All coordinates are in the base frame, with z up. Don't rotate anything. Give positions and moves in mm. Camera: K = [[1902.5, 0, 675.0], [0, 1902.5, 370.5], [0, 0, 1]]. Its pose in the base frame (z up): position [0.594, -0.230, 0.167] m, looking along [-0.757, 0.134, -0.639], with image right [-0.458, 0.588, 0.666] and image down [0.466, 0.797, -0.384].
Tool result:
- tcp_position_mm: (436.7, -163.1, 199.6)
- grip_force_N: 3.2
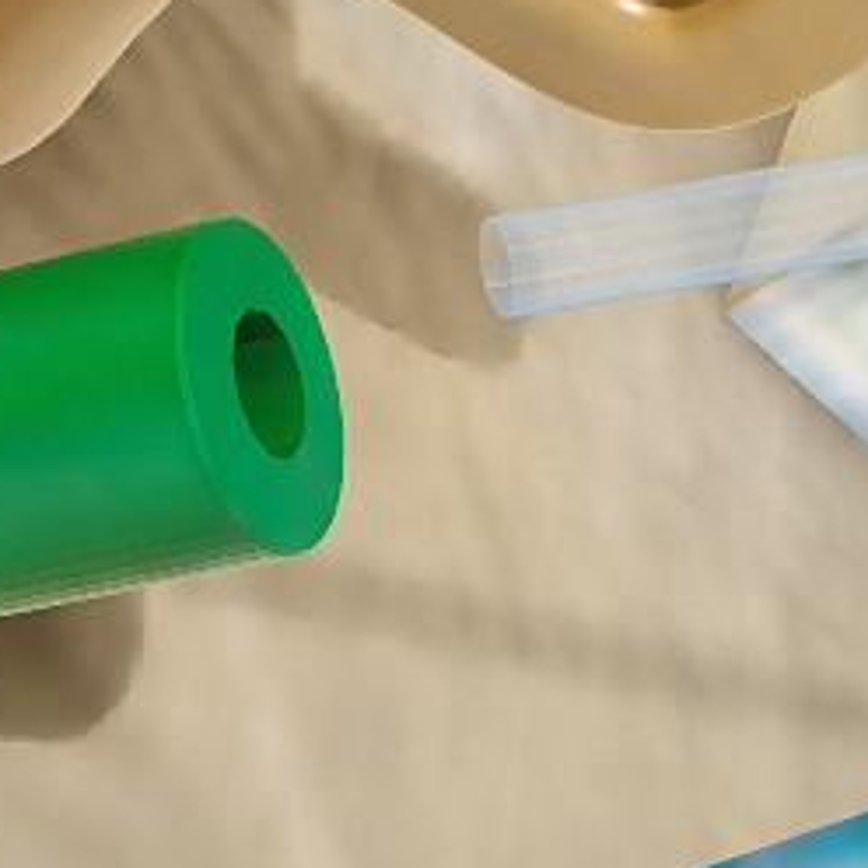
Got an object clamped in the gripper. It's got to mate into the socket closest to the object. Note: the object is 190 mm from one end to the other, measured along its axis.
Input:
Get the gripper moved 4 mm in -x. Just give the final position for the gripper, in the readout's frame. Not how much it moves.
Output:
(432.7, -163.1, 199.6)
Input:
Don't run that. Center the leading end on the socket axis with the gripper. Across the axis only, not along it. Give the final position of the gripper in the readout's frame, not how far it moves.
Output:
(443.0, -159.6, 200.8)
